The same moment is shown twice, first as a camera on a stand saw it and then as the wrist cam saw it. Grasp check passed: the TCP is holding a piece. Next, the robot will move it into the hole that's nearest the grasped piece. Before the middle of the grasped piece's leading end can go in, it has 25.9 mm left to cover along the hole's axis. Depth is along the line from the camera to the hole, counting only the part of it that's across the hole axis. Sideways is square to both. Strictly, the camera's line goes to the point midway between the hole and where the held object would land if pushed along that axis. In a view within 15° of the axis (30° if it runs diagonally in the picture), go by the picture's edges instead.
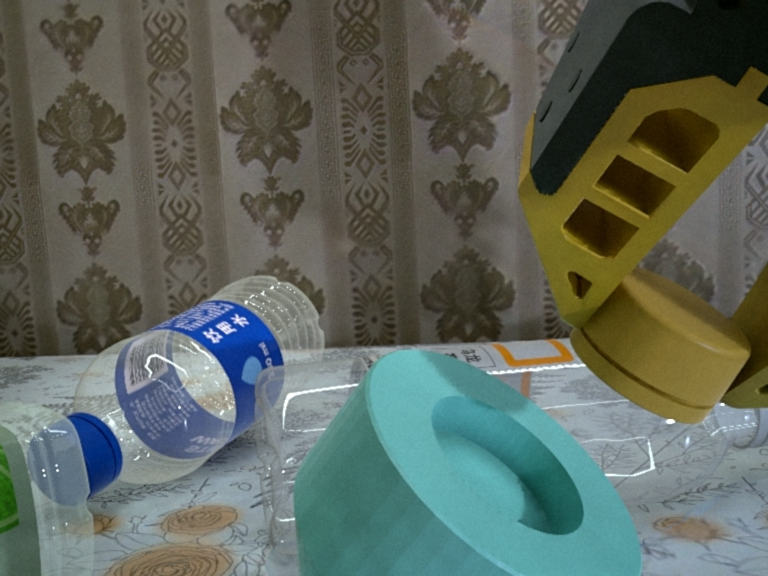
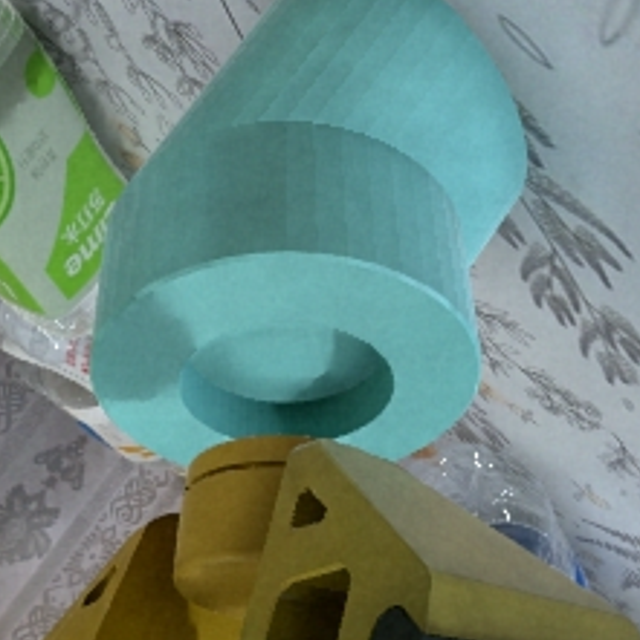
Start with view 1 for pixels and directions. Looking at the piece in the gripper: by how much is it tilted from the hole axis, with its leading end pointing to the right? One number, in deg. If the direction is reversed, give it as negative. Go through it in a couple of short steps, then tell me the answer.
Leading end at (636, 374)
10 mm back along its center line: (664, 332)
If it were straight, that would be at (670, 336)
The difference has a component of 6.3 px to the left
At about 5.46 px/mm, that's 6.3 / 5.46 = 1.2 mm
Its rear end leans asin(1.2 / 10) = 7° that way, so its leading end points to the right
=> +7
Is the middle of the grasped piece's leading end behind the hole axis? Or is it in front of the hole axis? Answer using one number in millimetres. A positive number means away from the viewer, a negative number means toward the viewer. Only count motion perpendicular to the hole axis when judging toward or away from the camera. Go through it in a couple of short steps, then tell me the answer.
View 1: leading end at (636, 374), hole at (508, 461)
View 2: leading end at (295, 484), hole at (287, 390)
Let g be the gap along the axis, d the offset away from view 1's camera, and s the offset to the right in view 1
s ≈ 7.5 mm
In view 1 it looks 28.9 mm out along the axis: 0.9 g + 0.44 d - 0.01 s = 28.9
In view 2 it looks 12.8 mm out along the axis: 0.82 g - 0.51 d - 0.25 s = 12.8
Solving: g = 25.9 mm, d = 12.9 mm
=> +12.9
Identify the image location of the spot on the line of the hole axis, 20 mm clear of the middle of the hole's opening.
(571, 387)
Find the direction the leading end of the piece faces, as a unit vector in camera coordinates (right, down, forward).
[-0.44, 0.82, 0.37]
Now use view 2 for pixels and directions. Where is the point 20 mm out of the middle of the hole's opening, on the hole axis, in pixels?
(288, 496)
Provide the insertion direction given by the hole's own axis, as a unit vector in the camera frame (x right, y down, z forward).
[-0.03, -0.87, 0.50]
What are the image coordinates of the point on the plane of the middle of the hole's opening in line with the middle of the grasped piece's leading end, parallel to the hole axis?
(292, 334)
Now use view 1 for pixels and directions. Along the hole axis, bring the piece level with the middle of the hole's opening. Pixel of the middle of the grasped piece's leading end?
(555, 466)
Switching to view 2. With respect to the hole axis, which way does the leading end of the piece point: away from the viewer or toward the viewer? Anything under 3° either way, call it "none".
Toward
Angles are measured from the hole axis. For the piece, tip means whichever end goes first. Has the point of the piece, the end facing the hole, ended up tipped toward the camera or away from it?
Toward the camera
